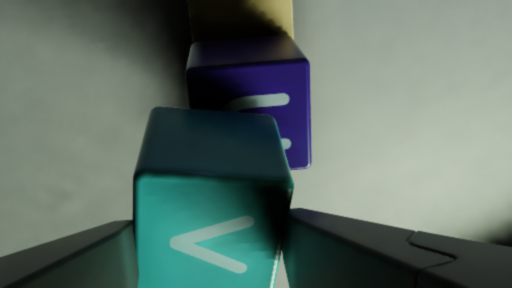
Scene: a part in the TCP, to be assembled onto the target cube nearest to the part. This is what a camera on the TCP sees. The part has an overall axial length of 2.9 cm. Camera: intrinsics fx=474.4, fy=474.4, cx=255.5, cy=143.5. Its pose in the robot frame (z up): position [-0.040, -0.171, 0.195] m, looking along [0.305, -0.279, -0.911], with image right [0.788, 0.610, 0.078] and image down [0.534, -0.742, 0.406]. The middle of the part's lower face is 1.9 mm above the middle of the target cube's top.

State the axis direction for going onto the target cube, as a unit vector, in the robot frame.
[0.00, 0.00, -1.00]

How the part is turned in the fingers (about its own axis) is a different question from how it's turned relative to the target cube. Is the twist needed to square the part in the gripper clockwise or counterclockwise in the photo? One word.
counterclockwise

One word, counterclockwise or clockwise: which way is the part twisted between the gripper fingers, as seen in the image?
clockwise

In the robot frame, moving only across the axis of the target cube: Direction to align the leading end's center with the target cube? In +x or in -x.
+x

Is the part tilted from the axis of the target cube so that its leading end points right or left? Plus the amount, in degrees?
0°

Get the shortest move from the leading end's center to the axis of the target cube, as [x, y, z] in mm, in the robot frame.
[2.6, 14.0, 0.0]

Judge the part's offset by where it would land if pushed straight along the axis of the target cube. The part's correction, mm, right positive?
11.0 mm

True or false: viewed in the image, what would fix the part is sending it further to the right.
True

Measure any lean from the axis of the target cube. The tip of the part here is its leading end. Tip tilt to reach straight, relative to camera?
4° away from the camera.

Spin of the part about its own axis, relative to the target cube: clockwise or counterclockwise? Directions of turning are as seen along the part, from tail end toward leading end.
Clockwise

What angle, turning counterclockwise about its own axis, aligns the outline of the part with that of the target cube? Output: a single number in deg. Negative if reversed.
11

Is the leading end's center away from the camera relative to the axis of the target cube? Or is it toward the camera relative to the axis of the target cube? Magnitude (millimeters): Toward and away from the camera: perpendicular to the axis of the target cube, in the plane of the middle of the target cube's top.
9.0 mm away

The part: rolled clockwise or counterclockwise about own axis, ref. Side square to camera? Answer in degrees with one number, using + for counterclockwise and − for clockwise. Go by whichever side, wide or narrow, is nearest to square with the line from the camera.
-5

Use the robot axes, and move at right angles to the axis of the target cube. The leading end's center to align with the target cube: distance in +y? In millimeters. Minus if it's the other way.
14.0
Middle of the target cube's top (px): (251, 122)
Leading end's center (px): (209, 162)
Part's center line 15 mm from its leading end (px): (209, 197)
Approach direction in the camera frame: [-0.08, -0.41, 0.91]
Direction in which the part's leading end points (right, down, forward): [-0.09, -0.47, 0.88]
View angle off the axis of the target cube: 22°
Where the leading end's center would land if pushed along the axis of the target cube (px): (209, 159)
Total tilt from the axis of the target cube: 4°
